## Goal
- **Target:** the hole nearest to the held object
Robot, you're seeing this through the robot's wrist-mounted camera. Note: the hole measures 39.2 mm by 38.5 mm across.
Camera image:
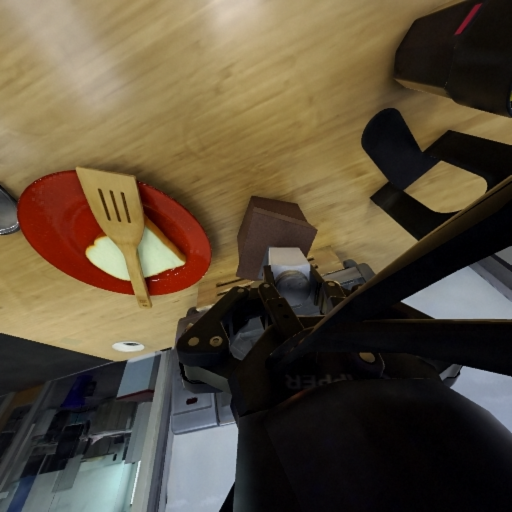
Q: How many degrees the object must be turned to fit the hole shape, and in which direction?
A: 16° clockwise
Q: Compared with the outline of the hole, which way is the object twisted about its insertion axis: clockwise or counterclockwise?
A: It's twisted counterclockwise.
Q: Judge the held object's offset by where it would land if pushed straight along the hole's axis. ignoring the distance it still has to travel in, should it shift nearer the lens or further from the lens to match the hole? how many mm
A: further from the lens, 15.0 mm
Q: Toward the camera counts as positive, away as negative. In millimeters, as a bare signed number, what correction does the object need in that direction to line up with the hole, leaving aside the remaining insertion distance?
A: -15.0
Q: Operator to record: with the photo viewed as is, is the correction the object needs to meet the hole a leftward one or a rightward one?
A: Leftward
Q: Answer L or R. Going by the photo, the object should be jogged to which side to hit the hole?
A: L
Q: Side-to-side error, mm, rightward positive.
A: 5.6 mm
